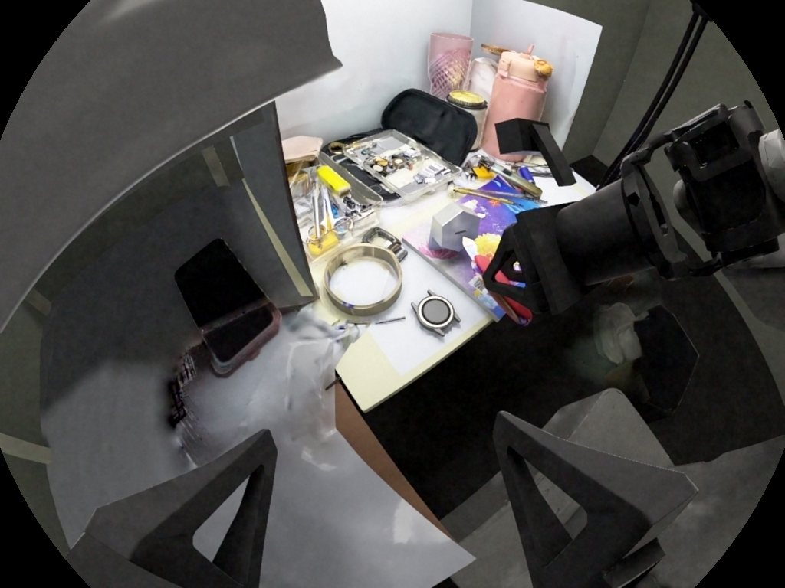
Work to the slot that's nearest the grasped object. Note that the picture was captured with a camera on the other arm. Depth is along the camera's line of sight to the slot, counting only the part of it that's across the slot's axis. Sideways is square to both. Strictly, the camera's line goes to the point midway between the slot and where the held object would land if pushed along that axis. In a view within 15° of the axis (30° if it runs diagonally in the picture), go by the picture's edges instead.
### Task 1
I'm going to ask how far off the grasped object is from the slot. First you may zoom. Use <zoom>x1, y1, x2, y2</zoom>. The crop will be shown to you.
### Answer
<zoom>420, 190, 520, 290</zoom>
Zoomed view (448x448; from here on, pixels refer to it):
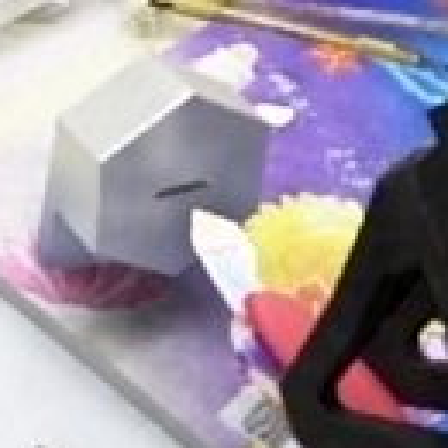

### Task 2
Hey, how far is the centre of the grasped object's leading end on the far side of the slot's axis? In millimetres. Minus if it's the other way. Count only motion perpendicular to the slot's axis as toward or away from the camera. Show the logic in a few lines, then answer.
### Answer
Leading end at (194, 211), slot at (183, 188)
Gap along the axis ≈ 3.1 mm
Pushed straight in, it lands at (188, 204)
Its miss has a component of 14.3 px farther from the camera
Scale that way ≈ 2.89 px/mm
Offset = 14.3 / 2.89 = 4.9 mm
Final answer: 4.9

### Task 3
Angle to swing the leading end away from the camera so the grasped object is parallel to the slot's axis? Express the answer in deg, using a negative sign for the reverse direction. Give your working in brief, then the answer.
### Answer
If it were straight, the grasped object would be seen about 46° from end-on
It's seen about 56° from end-on
Its rear end leans 56 - 46 = 10° farther from the camera, so its leading end points closer to the camera
Final answer: 10

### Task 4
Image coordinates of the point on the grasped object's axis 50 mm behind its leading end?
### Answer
(313, 356)

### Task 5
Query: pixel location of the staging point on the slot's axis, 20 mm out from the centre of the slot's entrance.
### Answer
(226, 233)

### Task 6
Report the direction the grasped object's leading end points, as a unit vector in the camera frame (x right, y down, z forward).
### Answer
[-0.40, -0.75, 0.53]

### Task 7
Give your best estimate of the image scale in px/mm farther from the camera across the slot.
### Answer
2.9

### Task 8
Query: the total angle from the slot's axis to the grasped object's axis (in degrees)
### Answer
10 deg
